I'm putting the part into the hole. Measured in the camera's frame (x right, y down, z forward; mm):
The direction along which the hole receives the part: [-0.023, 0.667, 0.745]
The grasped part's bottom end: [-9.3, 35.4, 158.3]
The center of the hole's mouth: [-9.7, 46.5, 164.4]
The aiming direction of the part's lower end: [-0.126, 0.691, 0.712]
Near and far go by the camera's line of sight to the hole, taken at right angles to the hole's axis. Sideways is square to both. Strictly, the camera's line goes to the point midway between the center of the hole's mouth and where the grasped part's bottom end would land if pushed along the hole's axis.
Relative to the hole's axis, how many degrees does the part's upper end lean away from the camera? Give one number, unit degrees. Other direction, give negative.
2

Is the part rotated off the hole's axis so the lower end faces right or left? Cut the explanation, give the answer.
left

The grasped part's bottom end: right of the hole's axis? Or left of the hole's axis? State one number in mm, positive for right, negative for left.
0.5

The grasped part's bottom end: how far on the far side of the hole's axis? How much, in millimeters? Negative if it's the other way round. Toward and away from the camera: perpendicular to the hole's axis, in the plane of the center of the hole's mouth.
4.1
